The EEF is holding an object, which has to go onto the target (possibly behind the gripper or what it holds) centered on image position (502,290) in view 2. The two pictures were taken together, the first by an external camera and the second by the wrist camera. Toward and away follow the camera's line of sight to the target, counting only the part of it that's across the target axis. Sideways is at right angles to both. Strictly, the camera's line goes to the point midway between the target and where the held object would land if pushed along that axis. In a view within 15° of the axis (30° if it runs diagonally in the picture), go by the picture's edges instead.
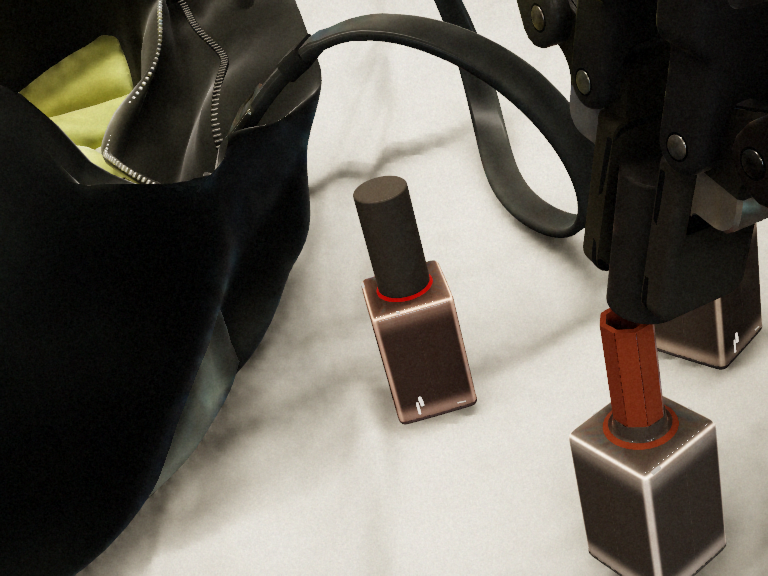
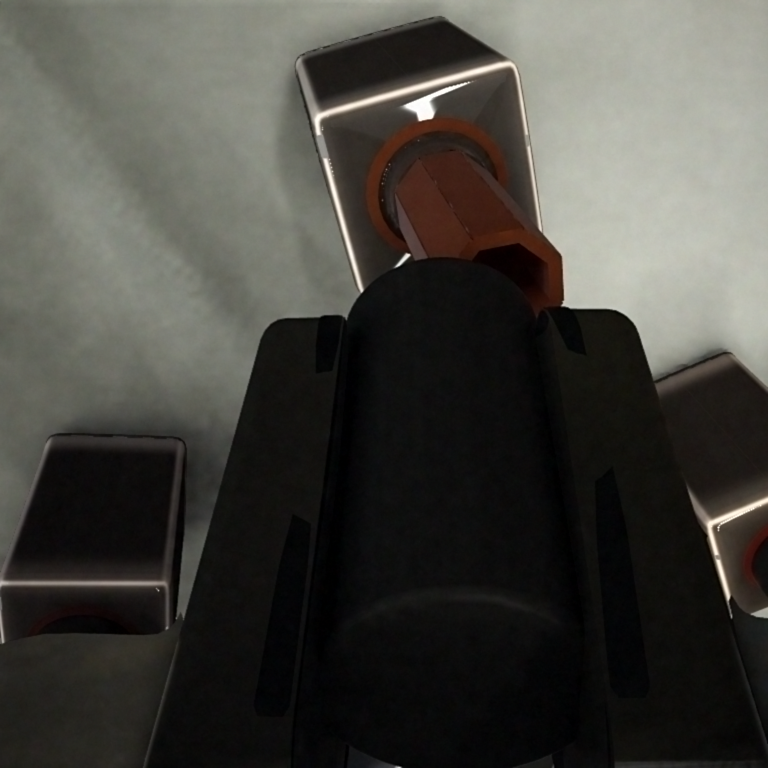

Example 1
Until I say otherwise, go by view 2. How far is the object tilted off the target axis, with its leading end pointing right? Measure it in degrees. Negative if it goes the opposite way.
12

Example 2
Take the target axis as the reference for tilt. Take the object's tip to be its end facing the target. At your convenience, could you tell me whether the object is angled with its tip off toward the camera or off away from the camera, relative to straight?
Toward

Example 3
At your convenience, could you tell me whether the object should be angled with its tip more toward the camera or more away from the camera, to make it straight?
Away

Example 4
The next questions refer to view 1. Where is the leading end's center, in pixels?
(644, 300)

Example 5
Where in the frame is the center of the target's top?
(626, 317)

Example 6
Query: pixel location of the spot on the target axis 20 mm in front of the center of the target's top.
(616, 244)

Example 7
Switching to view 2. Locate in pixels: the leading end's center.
(440, 341)

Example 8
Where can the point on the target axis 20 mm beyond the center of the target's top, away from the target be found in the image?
(570, 394)

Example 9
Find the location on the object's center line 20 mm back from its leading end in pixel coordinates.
(449, 504)

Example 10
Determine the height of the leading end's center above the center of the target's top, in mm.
8.4

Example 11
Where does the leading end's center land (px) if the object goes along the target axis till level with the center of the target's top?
(423, 302)

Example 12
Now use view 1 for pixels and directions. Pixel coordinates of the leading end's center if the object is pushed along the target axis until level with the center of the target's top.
(648, 331)
